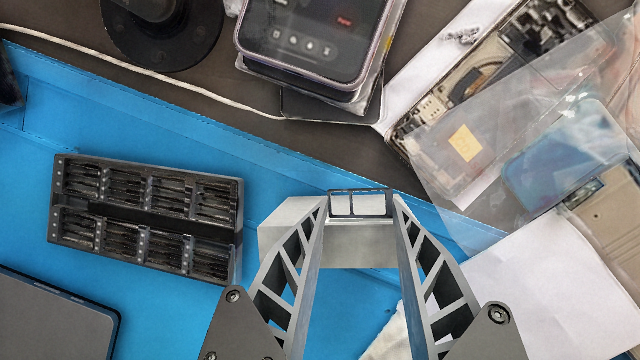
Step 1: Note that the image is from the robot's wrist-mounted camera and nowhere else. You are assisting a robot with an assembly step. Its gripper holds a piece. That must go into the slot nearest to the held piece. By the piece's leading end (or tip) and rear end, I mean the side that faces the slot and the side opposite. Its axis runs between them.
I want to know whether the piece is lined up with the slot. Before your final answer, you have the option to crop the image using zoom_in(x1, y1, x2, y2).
zoom_in(280, 130, 450, 300)
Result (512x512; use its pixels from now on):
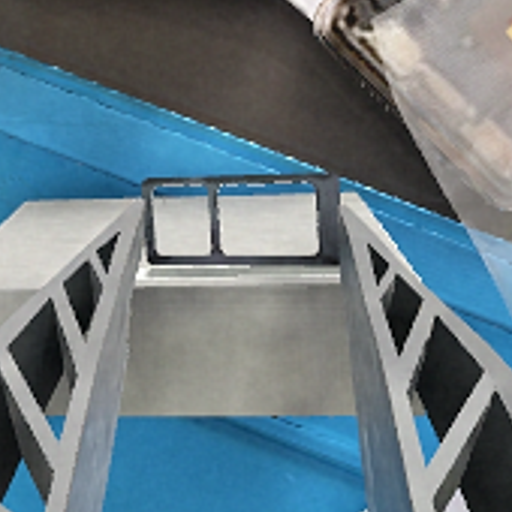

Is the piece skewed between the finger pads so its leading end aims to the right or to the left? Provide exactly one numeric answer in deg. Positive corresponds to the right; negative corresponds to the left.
+4

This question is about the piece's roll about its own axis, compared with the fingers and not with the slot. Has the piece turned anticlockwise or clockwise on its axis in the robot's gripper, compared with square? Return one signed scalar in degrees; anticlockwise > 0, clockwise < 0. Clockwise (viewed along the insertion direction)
-2

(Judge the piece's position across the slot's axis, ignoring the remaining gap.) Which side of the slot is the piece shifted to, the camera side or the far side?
The camera side, 18 mm.

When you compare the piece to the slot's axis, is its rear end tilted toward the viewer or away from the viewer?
Away

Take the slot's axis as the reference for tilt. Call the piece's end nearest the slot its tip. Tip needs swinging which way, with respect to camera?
Away from the camera.
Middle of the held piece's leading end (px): [244, 268]
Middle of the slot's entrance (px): [245, 271]
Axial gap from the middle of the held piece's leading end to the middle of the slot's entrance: 6 mm
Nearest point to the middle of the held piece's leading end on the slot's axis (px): [244, 239]
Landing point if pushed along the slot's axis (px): [245, 303]
